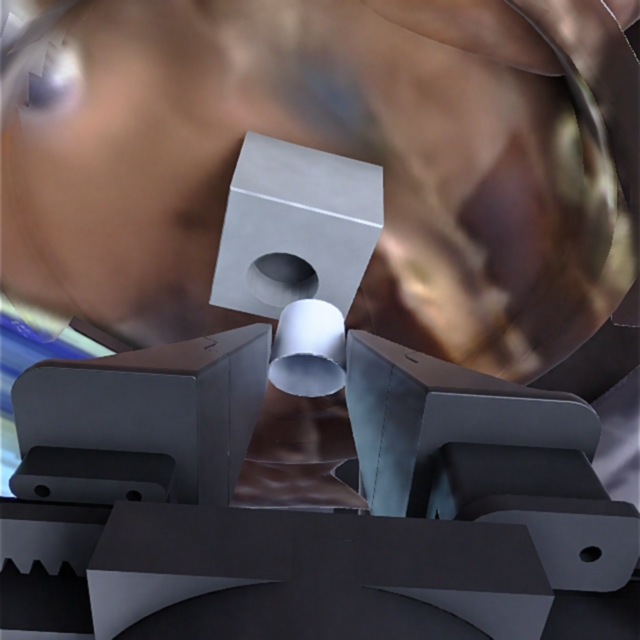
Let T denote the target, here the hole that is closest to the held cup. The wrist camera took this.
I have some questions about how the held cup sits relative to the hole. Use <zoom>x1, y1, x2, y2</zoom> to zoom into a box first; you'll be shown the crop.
<zoom>200, 180, 430, 410</zoom>
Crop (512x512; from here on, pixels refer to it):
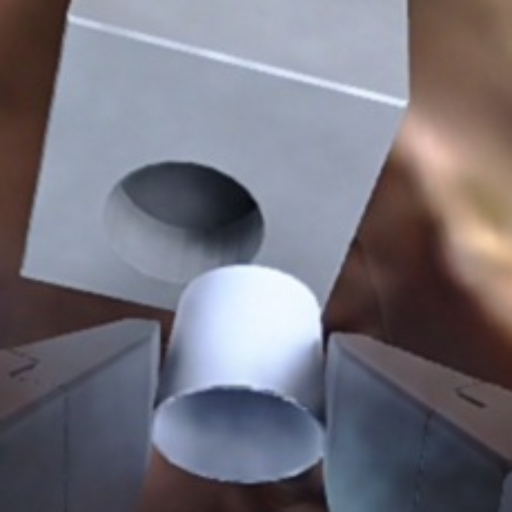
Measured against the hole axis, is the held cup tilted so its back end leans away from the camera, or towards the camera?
Away
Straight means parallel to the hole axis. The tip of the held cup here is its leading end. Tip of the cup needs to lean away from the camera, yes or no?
Yes
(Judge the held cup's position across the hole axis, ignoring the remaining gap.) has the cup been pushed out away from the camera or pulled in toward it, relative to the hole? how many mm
pushed out away from the camera, 0.7 mm
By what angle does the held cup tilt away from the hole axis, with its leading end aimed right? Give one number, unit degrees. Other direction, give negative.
-1
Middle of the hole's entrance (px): (183, 225)
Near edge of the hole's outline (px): (190, 162)
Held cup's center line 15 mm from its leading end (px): (241, 405)
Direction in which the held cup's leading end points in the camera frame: [0.06, -0.79, 0.61]
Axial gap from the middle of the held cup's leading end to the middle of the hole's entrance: 13.3 mm
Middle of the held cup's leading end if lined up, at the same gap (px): (172, 293)
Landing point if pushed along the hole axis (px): (257, 239)
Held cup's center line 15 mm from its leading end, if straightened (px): (240, 395)
